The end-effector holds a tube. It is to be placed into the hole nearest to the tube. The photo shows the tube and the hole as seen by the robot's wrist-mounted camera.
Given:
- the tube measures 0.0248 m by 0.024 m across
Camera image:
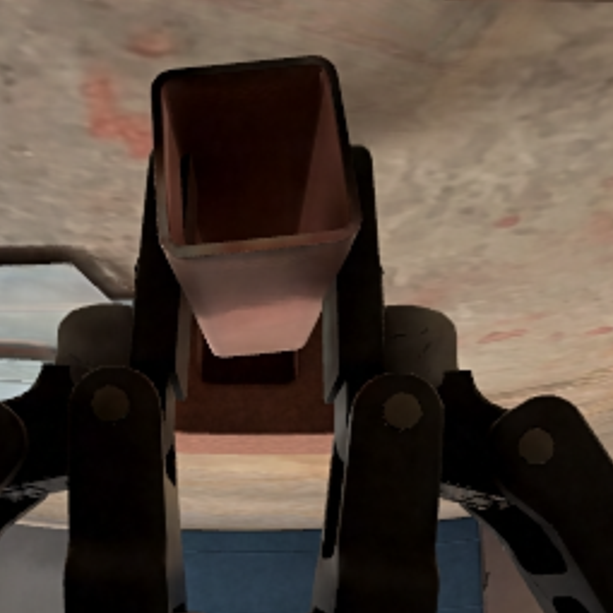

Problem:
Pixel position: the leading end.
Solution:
[255, 305]
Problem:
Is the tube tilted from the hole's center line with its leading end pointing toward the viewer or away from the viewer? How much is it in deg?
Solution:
10 degrees away
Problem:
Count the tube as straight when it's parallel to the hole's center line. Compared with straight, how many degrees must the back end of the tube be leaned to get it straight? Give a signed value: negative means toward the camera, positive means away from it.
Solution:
+10°
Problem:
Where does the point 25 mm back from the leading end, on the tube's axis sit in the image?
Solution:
[254, 286]
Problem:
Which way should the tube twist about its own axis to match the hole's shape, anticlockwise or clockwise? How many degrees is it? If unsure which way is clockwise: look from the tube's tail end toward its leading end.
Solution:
6 degrees clockwise
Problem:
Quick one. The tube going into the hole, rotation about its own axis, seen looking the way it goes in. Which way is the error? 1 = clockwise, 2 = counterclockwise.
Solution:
2
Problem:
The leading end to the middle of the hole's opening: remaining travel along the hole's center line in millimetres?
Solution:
18 mm
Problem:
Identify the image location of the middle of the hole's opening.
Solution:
[247, 335]
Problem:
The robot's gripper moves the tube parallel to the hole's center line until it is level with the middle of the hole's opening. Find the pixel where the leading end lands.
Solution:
[255, 327]
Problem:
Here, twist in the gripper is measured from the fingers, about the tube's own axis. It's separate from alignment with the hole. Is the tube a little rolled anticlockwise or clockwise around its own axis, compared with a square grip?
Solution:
Anticlockwise
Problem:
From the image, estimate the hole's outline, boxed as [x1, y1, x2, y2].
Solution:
[195, 289, 297, 383]
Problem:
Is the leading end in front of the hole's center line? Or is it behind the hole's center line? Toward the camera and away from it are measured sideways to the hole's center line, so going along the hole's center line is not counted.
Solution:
Behind
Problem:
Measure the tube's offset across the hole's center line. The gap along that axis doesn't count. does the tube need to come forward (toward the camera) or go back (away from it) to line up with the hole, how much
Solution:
forward, 2 mm
